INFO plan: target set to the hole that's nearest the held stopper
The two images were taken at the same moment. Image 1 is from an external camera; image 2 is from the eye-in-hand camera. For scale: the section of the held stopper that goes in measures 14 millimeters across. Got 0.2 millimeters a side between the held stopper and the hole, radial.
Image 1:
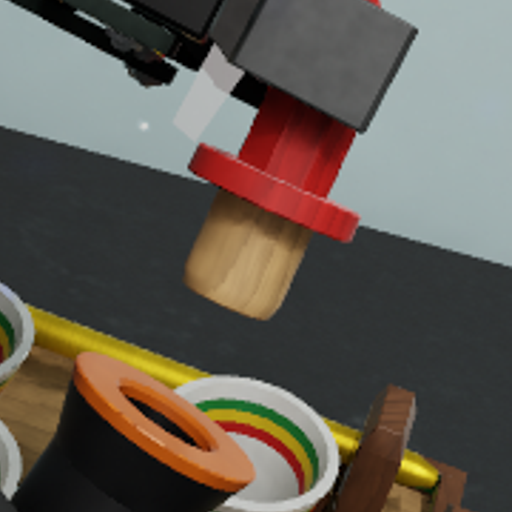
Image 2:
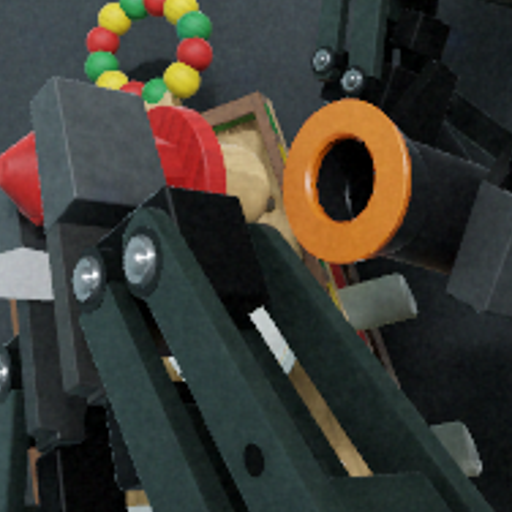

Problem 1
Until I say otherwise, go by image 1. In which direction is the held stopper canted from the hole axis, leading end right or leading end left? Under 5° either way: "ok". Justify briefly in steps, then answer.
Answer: Leading end at (225, 301)
20 mm back along its center line: (287, 165)
If it were straight, that would be at (310, 178)
The difference has a component of 26.7 px left
At about 7.47 px/mm, that's 26.7 / 7.47 = 3.6 mm
Its back end leans asin(3.6 / 20) = 10° that way, so its leading end points right
Answer: right

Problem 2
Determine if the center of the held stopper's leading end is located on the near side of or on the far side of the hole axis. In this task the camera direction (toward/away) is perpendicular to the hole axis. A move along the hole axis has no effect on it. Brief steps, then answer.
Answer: Image 1: leading end at (225, 301), hole at (167, 414)
Image 2: leading end at (243, 188), hole at (338, 178)
Let g be the gap along the axis, d the offset away from image 1's camera, and s the offset to the right in image 1
s ≈ -2.3 mm
In image 1 it looks 16.4 mm out along the axis: 0.97 g + 0.22 d = 16.4
In image 2 it looks 6.6 mm across the axis (down is positive): 0.6 d - 0.8 s = 6.6
Solving: g = 15.1 mm, d = 7.9 mm
Answer: far side

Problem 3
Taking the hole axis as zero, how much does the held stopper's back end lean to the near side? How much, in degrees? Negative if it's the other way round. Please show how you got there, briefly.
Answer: If it were straight, the held stopper would be seen about 82° from end-on
It's seen about 83° from end-on
Its back end leans 83 - 82 = 1° to the far side, so its leading end points to the near side
Answer: -1

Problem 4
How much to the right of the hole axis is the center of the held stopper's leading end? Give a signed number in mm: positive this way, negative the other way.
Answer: -2.3
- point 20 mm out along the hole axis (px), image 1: (256, 286)
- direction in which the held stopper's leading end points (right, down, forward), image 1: [-0.42, 0.91, -0.01]
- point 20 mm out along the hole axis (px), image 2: (248, 148)
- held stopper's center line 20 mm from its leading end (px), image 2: (147, 181)
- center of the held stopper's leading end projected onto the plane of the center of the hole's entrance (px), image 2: (309, 208)
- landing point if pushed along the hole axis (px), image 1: (161, 393)

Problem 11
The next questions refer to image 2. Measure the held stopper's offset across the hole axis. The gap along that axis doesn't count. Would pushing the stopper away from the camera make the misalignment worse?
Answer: Yes

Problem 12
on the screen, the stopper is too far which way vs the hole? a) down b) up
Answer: a

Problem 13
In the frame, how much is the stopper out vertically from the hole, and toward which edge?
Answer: 6.4 mm, toward the bottom edge
